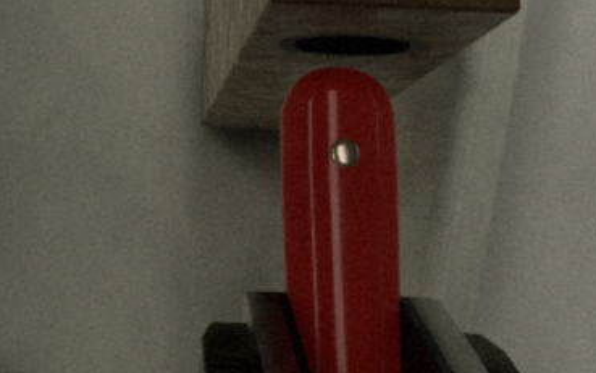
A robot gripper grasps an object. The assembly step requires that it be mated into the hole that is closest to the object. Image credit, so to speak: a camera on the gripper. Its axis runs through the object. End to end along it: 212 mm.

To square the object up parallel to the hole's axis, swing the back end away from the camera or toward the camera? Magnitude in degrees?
Away, 9.2 deg

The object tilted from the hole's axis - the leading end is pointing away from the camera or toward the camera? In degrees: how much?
Away, 9.2 deg

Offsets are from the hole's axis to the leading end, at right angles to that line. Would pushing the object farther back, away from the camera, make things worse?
No

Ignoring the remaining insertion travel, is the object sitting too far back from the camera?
No.

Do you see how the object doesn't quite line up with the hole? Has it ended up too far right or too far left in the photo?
It's ended up too far left.

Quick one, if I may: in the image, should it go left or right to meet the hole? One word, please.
right

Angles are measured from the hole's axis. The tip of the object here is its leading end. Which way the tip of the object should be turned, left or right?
It should be turned to the right.

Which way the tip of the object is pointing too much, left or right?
It points too much to the left.

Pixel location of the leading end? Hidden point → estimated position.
x=335, y=69

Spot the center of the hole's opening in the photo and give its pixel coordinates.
x=351, y=45

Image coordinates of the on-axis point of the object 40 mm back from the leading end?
x=343, y=321

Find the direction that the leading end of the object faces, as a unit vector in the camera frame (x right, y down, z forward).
[0.04, -0.95, 0.31]

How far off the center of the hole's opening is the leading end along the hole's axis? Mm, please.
4.6 mm

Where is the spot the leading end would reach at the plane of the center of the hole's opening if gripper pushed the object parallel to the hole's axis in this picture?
x=336, y=40

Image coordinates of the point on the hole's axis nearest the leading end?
x=351, y=73

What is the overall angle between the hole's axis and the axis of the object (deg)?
9.5 deg
